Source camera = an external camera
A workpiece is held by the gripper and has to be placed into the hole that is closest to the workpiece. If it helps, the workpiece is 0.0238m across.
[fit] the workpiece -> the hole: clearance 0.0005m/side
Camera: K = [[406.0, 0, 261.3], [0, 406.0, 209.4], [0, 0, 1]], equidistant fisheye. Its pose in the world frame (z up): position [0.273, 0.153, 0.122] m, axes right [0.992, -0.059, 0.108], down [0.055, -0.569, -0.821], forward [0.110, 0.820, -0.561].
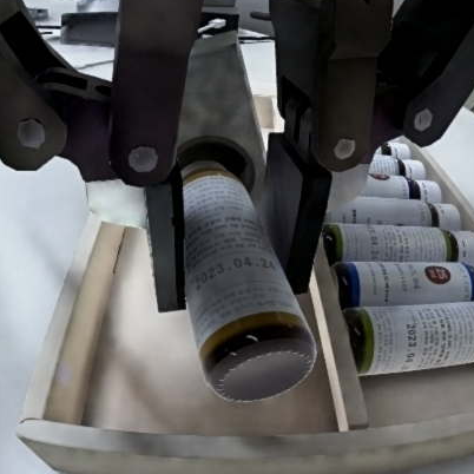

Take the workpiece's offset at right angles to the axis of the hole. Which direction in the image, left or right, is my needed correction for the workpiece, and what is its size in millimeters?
Right, 2.1 mm
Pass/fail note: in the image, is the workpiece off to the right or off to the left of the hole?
Off to the left
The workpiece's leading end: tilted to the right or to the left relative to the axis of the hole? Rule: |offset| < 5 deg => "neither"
left
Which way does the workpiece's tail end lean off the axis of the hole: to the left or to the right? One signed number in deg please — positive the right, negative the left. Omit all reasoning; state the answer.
12.9
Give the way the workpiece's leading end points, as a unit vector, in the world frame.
[-0.22, 0.97, 0.02]
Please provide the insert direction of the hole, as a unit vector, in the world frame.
[0.00, 1.00, 0.00]
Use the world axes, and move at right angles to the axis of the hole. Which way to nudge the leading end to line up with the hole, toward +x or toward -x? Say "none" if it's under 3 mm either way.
none
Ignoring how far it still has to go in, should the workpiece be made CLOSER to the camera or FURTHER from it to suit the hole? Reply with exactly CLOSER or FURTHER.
CLOSER
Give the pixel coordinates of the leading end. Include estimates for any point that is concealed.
(203, 184)
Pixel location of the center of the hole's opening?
(210, 176)
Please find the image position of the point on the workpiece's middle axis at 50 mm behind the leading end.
(239, 301)
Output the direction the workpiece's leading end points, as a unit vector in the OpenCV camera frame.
[-0.28, -0.58, 0.77]
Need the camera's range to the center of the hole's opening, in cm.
13.2 cm
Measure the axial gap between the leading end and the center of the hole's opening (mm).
2.1 mm
